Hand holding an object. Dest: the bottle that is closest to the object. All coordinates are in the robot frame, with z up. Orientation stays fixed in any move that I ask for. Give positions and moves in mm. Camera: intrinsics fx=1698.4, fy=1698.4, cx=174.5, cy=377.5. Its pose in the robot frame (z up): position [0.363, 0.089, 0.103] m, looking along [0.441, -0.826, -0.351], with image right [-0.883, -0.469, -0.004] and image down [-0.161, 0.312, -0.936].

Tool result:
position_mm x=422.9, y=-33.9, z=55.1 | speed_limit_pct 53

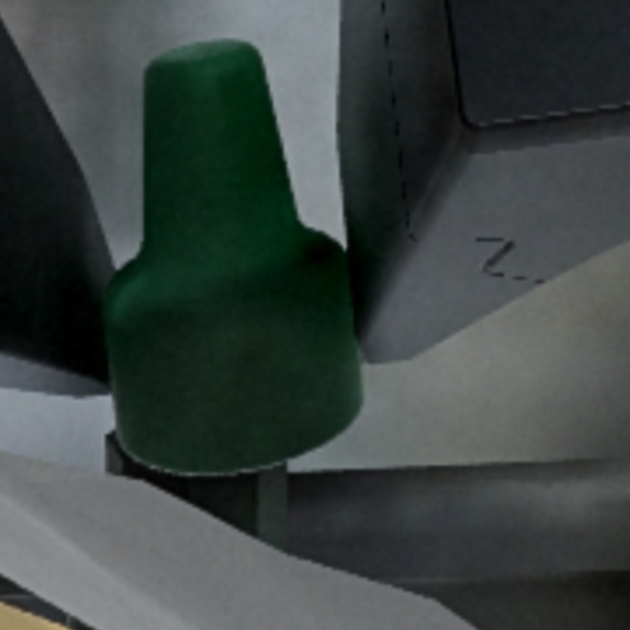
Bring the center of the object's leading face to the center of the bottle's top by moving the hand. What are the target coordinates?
x=430.6, y=-40.4, z=50.0

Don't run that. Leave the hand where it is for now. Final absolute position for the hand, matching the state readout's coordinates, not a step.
x=422.9, y=-33.9, z=55.1
